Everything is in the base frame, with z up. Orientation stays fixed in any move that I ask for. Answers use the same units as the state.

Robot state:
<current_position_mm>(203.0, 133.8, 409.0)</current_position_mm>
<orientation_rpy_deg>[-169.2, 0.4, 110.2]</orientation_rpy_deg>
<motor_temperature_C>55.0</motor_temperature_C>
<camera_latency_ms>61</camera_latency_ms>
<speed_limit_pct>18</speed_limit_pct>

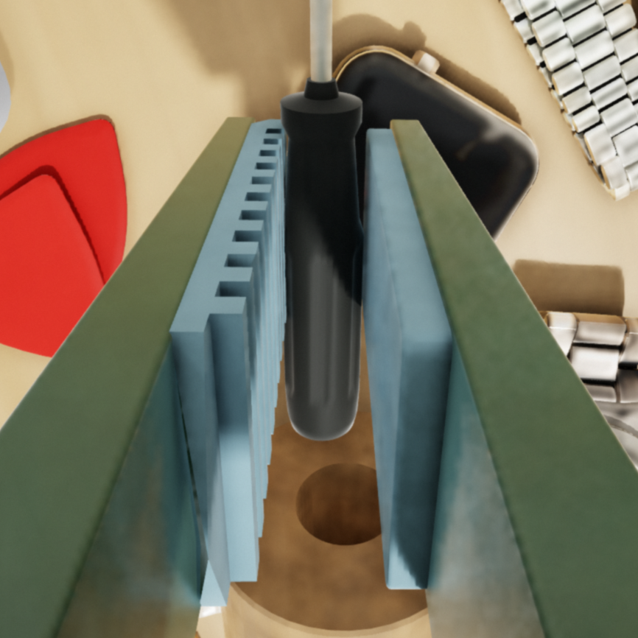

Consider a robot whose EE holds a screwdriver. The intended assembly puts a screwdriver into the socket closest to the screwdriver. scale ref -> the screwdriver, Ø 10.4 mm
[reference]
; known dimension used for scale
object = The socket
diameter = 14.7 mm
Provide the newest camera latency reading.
61 ms

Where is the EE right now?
(203.0, 133.8, 409.0)

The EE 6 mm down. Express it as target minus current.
(0.0, 0.0, -6.0)
